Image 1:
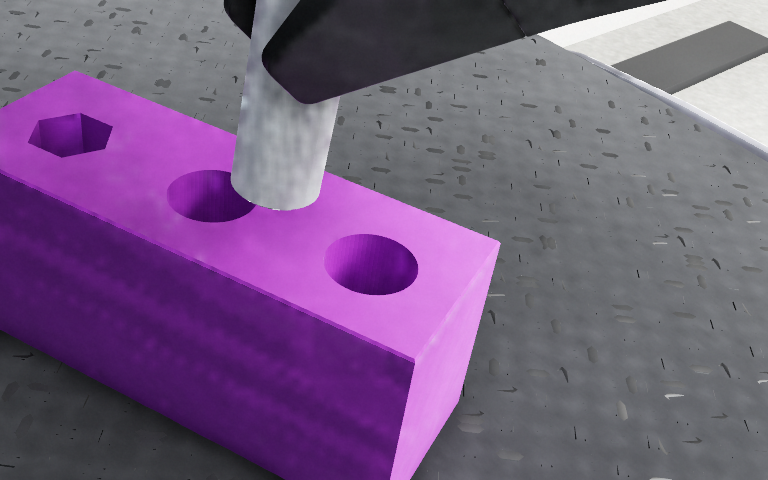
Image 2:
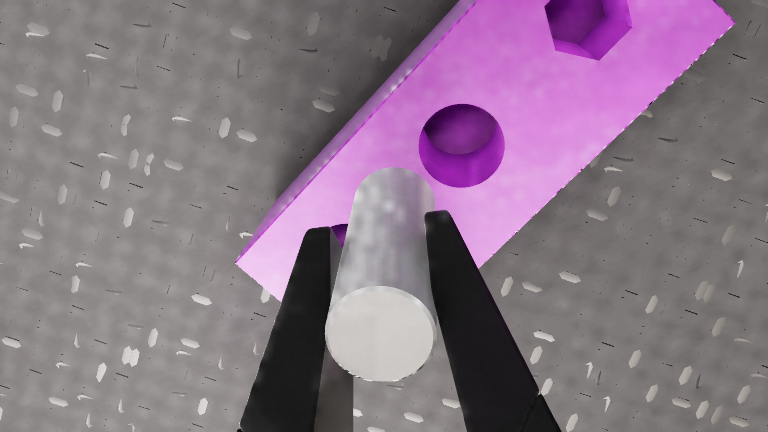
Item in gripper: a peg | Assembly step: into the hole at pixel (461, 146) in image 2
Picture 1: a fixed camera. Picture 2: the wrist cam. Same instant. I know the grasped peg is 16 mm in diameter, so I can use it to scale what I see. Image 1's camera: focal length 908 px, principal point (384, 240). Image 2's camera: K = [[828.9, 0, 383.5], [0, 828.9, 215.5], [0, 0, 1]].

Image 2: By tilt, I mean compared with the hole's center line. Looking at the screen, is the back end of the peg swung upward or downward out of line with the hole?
downward
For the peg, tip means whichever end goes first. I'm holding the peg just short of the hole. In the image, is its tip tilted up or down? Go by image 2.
Up
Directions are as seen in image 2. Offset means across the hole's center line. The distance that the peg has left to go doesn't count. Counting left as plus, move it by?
-13 mm
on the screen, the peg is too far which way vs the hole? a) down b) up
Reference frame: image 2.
a
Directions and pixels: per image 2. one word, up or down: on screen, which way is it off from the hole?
down
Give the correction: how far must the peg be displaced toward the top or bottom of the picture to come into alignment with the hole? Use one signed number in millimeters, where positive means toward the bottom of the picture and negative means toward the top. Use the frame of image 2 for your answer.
-9 mm
